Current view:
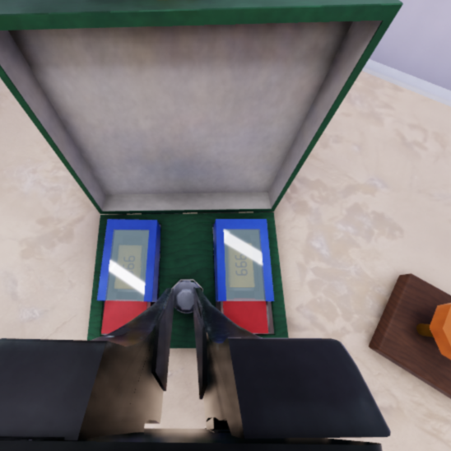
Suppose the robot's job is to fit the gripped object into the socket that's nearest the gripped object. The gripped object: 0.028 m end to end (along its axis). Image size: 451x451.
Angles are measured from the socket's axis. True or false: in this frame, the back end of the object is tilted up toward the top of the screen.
False
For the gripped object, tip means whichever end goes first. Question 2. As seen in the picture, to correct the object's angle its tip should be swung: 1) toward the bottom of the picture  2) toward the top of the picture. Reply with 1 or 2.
1
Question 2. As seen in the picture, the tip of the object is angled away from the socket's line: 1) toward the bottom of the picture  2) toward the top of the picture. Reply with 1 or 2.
2
